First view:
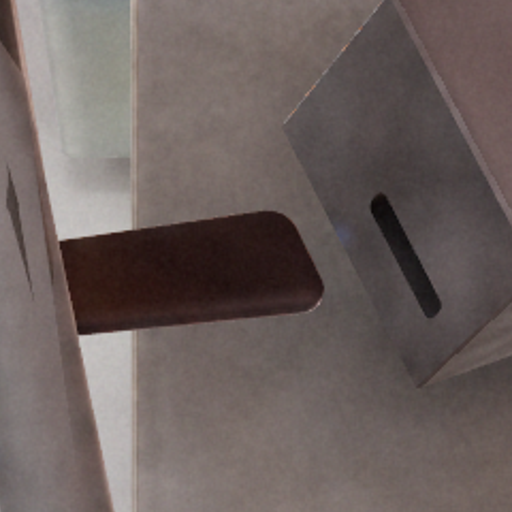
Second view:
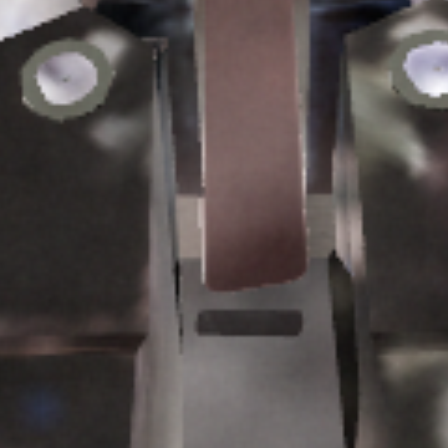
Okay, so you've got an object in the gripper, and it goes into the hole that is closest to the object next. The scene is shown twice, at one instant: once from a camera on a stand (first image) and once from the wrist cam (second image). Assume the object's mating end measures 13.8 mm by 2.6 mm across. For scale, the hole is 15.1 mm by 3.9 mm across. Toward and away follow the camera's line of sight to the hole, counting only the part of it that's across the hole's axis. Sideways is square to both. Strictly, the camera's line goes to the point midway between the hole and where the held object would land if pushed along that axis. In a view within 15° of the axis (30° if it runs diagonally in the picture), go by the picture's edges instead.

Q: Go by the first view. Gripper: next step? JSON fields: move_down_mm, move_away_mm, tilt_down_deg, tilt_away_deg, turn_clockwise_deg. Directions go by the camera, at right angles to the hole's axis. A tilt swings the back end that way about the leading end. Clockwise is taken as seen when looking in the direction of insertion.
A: {"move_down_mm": 3.0, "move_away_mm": -1.6, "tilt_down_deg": 10, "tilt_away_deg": -6, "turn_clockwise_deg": 16}
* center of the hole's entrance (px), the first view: (405, 255)
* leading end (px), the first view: (308, 258)
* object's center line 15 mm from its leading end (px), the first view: (182, 274)
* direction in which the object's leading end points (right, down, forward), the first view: [0.91, -0.14, 0.39]
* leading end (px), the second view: (255, 282)
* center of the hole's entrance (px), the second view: (248, 322)
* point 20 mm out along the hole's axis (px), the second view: (213, 254)
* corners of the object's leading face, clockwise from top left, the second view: (205, 281), (302, 266), (305, 282), (209, 298)
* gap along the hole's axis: 11.1 mm
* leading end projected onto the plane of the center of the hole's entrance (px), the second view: (273, 318)
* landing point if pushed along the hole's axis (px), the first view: (389, 232)
